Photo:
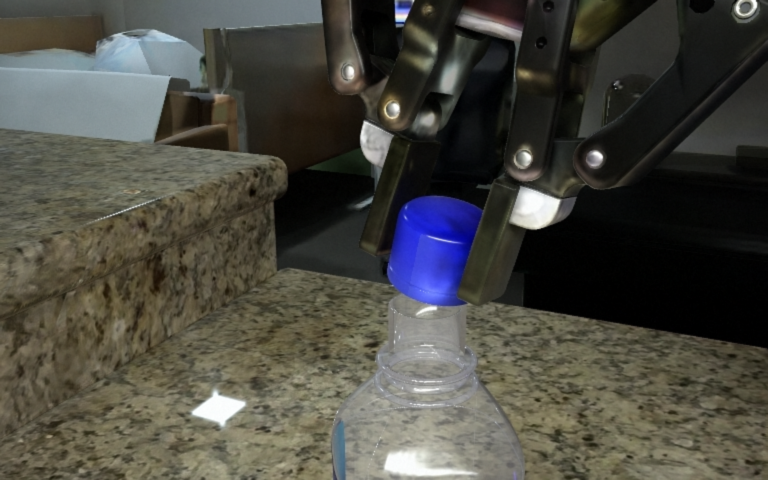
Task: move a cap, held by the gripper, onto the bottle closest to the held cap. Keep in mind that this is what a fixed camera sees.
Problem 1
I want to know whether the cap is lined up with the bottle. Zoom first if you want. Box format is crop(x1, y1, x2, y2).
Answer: crop(320, 190, 540, 410)
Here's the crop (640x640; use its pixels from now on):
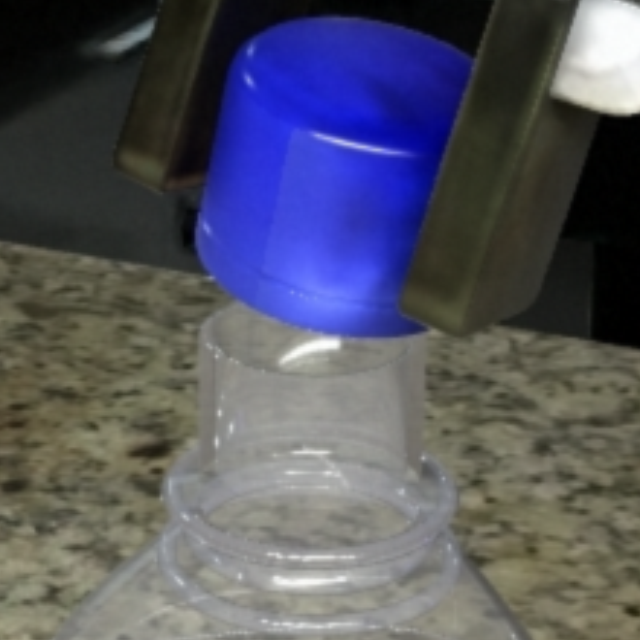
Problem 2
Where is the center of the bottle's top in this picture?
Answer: [312, 334]
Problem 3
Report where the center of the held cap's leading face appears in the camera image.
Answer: [334, 259]
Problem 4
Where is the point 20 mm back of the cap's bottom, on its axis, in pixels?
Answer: [368, 98]
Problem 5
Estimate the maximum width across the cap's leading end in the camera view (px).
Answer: 283 px
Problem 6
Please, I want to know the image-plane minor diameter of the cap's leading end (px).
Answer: 143 px
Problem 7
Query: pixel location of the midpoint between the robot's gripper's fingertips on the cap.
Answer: [321, 240]
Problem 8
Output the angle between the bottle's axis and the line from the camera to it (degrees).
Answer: 67°
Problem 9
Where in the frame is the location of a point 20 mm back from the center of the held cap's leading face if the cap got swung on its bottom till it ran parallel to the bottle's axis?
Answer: [337, 83]
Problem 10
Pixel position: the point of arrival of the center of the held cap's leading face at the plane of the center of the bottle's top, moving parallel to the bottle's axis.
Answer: [332, 340]
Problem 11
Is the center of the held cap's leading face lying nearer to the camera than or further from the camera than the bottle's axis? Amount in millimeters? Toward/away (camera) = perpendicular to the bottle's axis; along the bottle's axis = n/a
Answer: nearer, 1 mm
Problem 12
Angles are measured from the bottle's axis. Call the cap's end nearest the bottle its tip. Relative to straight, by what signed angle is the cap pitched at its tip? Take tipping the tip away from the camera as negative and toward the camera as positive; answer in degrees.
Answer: -10°
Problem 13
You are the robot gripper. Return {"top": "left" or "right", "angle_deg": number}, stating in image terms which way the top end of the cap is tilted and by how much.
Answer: {"top": "right", "angle_deg": 9}
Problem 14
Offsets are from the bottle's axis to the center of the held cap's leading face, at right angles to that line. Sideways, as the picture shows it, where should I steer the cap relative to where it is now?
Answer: Further left
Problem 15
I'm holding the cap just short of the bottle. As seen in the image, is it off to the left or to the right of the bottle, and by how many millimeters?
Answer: To the right, 2 mm
